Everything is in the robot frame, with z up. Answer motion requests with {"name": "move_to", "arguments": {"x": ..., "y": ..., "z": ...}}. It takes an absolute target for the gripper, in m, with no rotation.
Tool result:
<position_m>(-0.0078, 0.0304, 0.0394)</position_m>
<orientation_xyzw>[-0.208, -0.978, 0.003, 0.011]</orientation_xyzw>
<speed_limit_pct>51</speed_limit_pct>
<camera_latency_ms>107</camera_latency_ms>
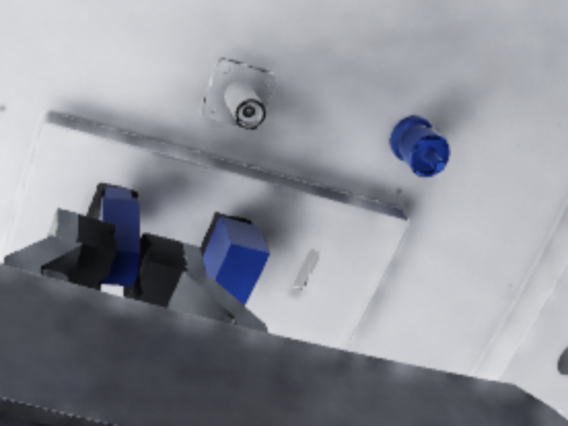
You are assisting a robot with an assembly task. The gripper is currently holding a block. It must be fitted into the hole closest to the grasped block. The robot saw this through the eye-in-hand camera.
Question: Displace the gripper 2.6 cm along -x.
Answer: {"name": "move_to", "arguments": {"x": -0.0338, "y": 0.0304, "z": 0.0394}}
